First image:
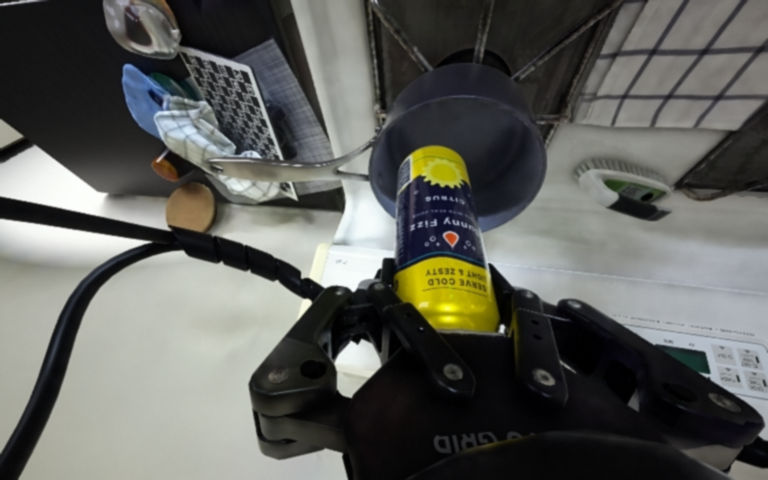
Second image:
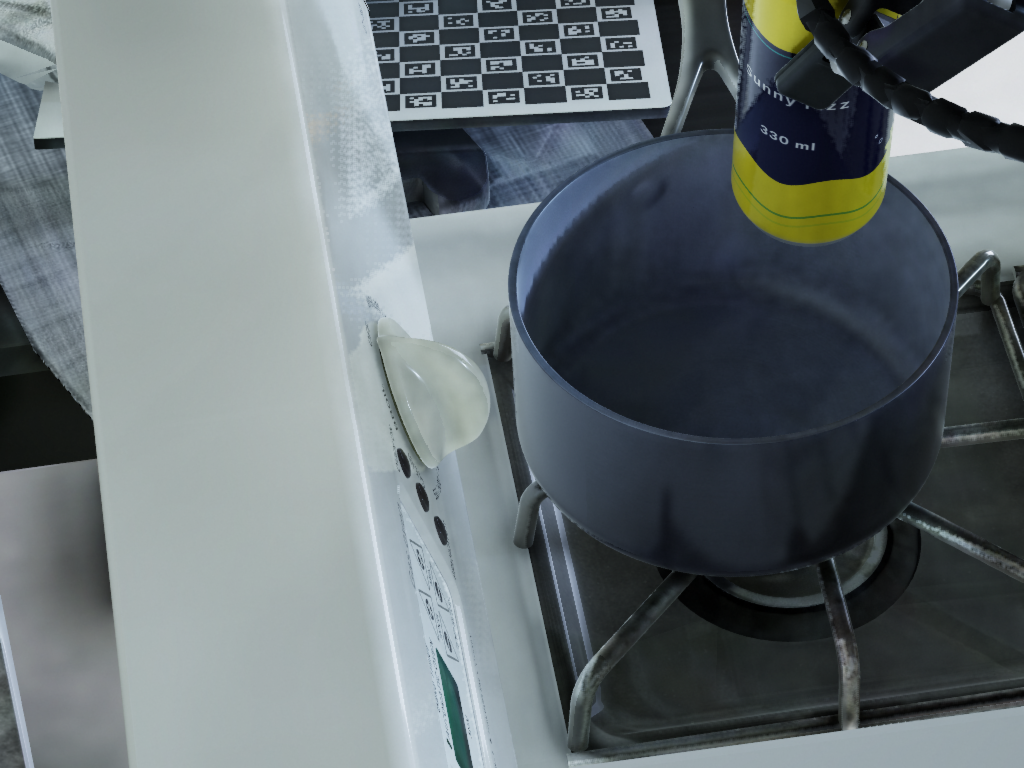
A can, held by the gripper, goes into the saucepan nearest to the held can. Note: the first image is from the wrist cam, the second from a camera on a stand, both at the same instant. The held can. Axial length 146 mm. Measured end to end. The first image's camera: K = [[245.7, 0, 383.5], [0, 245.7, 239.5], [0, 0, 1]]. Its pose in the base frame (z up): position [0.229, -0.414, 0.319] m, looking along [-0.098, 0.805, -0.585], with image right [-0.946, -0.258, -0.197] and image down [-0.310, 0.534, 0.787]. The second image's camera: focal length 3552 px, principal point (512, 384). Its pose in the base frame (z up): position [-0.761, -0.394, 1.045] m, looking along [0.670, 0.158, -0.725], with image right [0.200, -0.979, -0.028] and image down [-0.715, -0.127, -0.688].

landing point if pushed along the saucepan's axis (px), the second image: (805, 235)
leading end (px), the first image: (430, 170)
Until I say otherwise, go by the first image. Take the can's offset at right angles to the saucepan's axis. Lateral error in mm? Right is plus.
-17.5 mm
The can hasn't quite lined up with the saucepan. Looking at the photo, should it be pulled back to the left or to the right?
It should be pulled back to the right.
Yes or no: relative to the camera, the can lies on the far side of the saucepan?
No
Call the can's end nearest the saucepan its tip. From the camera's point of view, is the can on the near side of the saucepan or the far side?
The near side.
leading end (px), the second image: (807, 195)
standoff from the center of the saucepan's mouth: 20.6 mm
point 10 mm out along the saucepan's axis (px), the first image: (448, 191)
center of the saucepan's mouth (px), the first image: (448, 184)
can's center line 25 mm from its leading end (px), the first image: (432, 190)
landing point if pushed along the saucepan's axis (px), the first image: (432, 156)
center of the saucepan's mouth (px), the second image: (732, 279)
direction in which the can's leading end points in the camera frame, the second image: [0.01, 0.58, 0.81]
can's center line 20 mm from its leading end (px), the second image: (810, 161)
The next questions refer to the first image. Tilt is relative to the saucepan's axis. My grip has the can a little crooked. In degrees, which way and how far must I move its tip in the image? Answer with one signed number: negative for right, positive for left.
-8°
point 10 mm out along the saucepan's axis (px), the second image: (733, 260)
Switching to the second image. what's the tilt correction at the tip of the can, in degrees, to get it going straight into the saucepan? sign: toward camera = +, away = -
+8°
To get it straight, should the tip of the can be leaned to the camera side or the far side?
Lean it 8° to the camera side.
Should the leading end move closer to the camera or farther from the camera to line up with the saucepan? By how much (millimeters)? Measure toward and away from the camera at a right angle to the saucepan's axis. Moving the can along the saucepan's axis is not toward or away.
24.6 mm closer
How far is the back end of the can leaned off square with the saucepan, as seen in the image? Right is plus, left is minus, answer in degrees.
2°
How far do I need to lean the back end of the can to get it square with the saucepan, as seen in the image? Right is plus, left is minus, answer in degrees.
-2°
